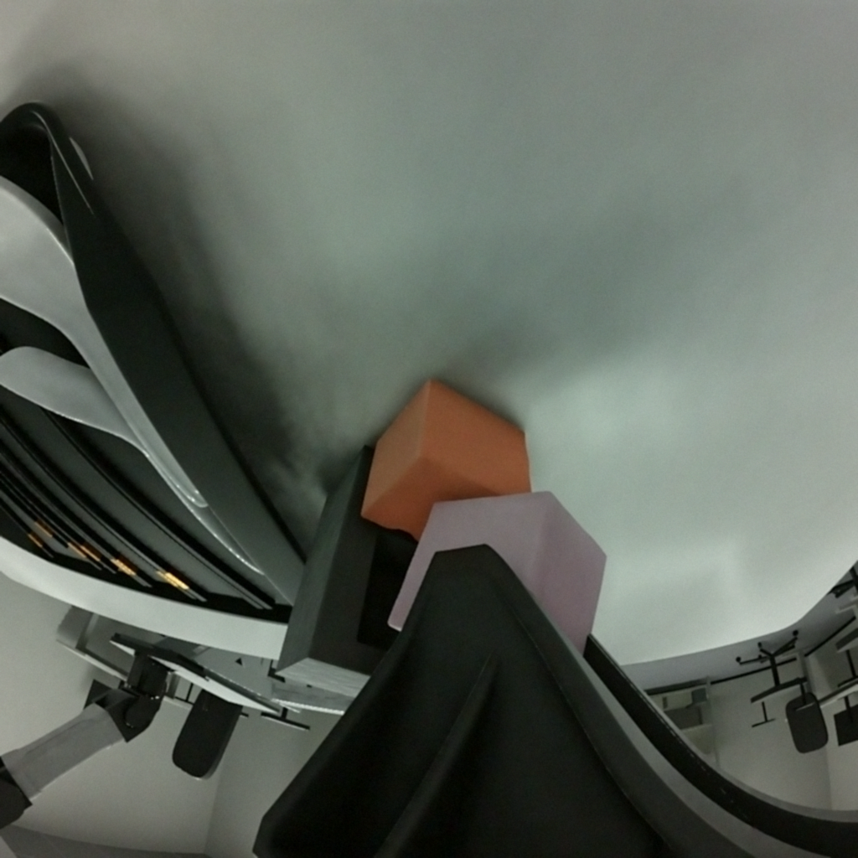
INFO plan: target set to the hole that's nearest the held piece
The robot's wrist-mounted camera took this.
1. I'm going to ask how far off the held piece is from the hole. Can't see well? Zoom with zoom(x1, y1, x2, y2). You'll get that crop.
zoom(330, 440, 670, 780)
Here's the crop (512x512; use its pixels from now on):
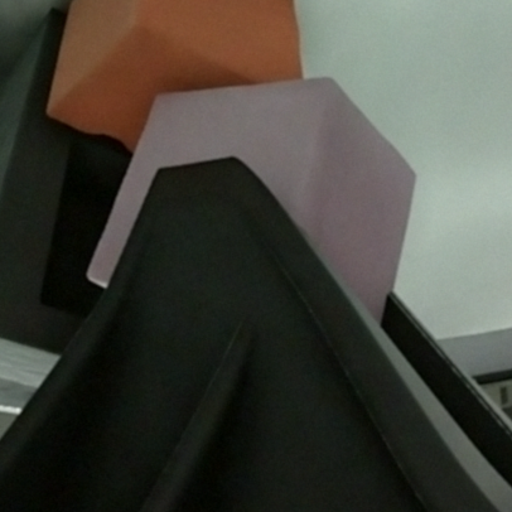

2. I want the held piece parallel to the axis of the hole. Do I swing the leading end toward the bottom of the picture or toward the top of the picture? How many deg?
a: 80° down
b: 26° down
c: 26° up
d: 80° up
b

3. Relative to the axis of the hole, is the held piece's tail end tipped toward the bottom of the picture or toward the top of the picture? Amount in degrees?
26° down

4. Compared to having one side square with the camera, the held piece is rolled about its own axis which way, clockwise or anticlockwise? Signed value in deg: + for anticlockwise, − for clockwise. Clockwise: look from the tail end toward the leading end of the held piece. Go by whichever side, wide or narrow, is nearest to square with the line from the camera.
-18

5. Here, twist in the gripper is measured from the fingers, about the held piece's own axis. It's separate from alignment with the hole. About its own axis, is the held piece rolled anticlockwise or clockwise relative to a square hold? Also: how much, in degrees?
0°

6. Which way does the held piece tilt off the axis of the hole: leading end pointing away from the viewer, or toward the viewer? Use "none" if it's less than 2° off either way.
none

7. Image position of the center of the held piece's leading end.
(186, 222)

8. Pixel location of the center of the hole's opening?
(142, 244)

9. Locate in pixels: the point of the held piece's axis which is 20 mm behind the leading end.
(279, 230)

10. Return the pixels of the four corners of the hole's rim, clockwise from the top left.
(72, 134), (222, 193), (214, 349), (38, 303)

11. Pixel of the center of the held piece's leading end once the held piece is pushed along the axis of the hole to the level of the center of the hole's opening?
(143, 246)

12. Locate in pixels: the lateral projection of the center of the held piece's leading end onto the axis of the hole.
(184, 219)
